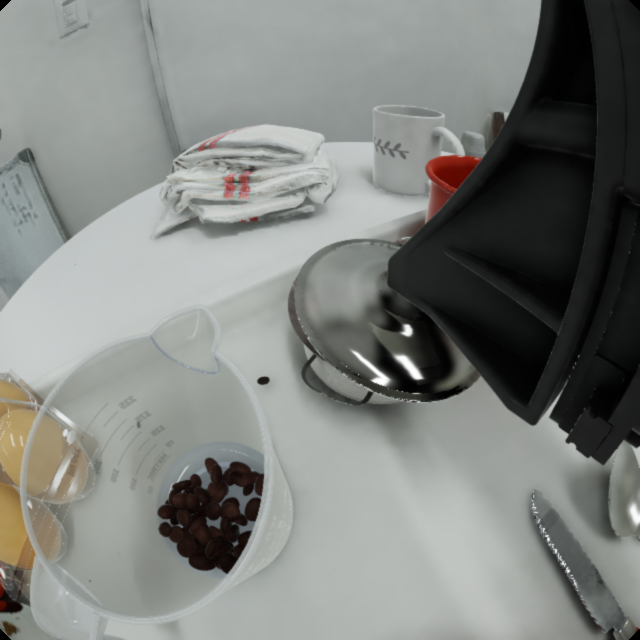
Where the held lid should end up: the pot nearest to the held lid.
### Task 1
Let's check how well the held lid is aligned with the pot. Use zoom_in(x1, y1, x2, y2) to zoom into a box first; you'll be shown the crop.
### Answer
zoom_in(210, 150, 600, 540)
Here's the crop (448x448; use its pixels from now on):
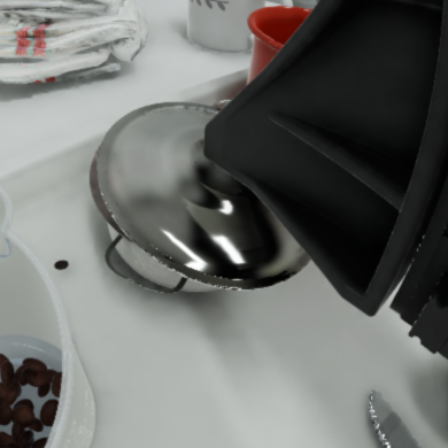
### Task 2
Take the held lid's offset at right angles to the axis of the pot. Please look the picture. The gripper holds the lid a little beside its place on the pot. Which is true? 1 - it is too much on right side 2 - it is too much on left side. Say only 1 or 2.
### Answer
1
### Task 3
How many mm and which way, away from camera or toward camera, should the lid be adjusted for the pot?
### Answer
20.3 mm away from the camera.
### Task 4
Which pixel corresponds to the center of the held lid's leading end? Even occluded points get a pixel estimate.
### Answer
(218, 177)
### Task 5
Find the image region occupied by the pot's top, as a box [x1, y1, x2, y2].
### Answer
[89, 105, 304, 262]
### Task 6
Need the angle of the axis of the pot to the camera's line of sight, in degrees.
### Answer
47°
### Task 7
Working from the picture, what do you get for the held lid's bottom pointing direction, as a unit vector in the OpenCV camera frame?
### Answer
[-0.17, 0.63, 0.76]
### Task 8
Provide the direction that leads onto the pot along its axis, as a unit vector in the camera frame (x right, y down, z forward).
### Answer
[0.07, 0.66, 0.74]
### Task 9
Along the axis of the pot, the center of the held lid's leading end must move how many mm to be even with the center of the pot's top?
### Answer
15.2 mm
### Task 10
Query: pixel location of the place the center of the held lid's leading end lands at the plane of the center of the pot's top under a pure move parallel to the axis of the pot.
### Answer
(214, 204)
